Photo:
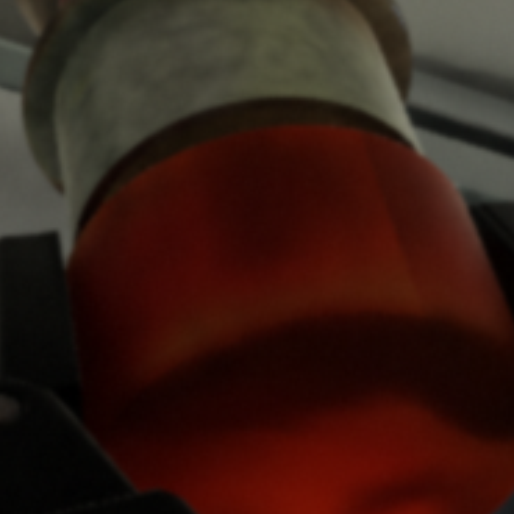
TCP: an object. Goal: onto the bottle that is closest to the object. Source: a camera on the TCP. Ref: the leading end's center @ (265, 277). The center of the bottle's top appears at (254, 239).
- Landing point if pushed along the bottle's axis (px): (261, 262)
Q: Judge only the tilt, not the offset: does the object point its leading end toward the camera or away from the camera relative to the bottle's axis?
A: Toward
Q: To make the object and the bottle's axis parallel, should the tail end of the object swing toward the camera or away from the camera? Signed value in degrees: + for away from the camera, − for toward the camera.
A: -2
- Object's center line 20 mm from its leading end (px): (306, 429)
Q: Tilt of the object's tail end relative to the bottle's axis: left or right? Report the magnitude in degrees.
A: 0°
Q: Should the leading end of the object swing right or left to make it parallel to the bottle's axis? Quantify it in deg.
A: 0°
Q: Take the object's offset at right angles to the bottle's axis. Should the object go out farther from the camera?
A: No
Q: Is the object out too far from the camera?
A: Yes
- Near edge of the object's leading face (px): (226, 132)
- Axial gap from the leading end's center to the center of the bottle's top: 2 mm
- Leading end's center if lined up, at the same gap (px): (258, 254)
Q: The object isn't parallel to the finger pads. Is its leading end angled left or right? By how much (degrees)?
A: Left, 1°
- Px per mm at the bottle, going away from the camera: 6.8
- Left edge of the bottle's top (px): (78, 284)
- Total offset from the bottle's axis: 4 mm
